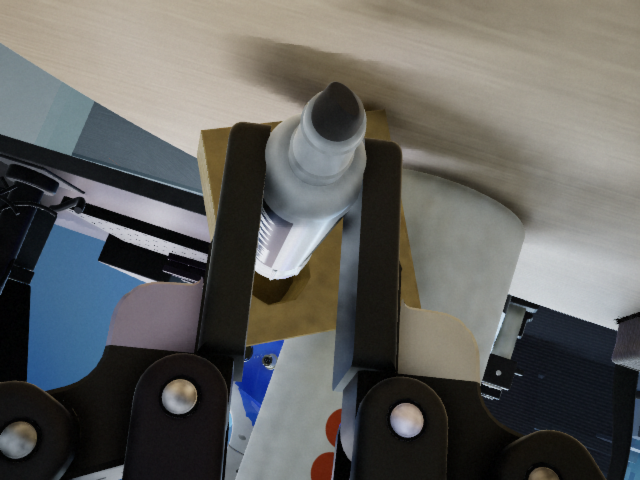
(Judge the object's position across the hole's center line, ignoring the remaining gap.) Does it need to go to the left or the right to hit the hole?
right
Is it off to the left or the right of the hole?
left
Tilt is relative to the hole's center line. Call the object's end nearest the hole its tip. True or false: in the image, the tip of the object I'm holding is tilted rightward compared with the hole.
True
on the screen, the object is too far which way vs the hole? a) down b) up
b
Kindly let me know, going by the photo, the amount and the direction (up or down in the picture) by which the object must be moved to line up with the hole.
Down, 4.4 mm
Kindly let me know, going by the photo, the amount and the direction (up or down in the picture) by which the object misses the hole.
Up, 4.4 mm
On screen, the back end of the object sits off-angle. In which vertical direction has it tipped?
Up
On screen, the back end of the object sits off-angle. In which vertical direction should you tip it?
Down
